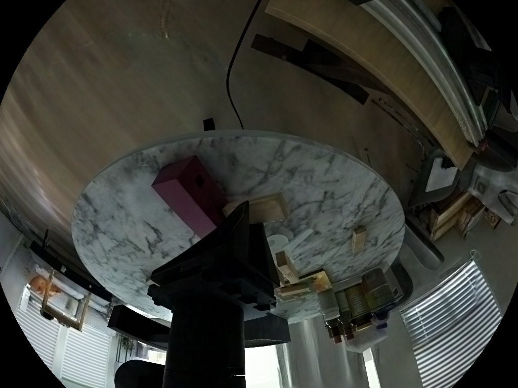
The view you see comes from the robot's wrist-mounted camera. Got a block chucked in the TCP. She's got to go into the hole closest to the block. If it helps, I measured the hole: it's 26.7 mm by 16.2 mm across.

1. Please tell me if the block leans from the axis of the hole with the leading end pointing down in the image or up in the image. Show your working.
Leading end at x=229, y=214
50 mm back along its center line: x=262, y=209
If it were straight, that would be at x=267, y=212
The difference has a component of 3.5 px up in the image
At about 0.95 px/mm, that's 3.5 / 0.95 = 3.7 mm
Its tail end leans asin(3.7 / 50) = 4° that way, so its leading end points down in the image
Final answer: Down

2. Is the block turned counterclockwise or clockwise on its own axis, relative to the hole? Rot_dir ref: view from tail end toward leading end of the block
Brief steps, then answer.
Across its leading end, its midline runs from x=224, y=206 to x=234, y=222
Matched to the hole, that would run from x=223, y=208 to x=235, y=221
So it's rolled about 15° clockwise
Final answer: Clockwise

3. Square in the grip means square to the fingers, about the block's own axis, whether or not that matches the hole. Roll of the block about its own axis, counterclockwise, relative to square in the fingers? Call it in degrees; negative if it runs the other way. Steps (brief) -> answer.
Across its leading end, its midline runs from x=224, y=206 to x=234, y=222
Square in the fingers, that would run from x=223, y=208 to x=235, y=221
So it's rolled about 13° clockwise
Final answer: -13

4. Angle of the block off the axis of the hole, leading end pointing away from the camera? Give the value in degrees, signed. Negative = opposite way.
9
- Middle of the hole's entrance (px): x=225, y=215
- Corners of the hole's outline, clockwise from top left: x=222, y=202, x=233, y=216, x=228, y=226, x=217, y=213
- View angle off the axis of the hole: 52°
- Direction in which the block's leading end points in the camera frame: [-0.79, 0.18, 0.58]
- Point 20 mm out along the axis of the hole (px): x=239, y=214
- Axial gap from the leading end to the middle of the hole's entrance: 5.8 mm
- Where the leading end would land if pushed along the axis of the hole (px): x=225, y=215
